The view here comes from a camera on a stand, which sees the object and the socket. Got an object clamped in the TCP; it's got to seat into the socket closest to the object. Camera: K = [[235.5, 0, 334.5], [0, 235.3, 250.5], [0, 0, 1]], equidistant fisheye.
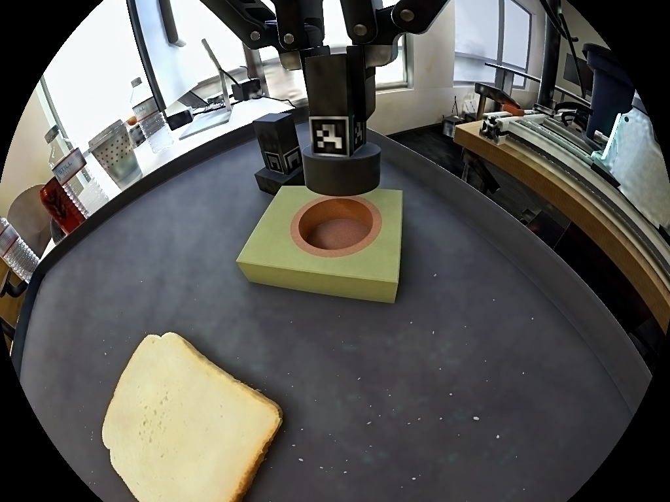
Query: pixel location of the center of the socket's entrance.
(335, 221)

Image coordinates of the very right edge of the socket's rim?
(372, 216)

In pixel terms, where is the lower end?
(342, 180)

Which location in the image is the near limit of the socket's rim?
(338, 249)

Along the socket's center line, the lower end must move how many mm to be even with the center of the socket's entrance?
21.3 mm

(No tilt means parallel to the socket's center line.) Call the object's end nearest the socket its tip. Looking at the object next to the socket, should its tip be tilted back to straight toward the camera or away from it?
Its tip should be tilted back away from the camera.

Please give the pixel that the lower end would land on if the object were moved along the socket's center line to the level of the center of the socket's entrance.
(345, 209)

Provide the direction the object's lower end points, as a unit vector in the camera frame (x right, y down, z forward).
[0.04, 0.77, 0.64]

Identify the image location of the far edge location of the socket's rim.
(333, 198)

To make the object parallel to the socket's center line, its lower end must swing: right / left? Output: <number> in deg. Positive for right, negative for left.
5

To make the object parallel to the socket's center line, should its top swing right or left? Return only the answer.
Left

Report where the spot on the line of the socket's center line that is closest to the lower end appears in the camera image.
(331, 191)

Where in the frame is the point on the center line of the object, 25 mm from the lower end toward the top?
(341, 137)

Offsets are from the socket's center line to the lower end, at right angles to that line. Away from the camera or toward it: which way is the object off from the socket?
away

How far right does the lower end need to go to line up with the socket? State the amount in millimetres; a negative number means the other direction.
-7.0

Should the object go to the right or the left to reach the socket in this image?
The left
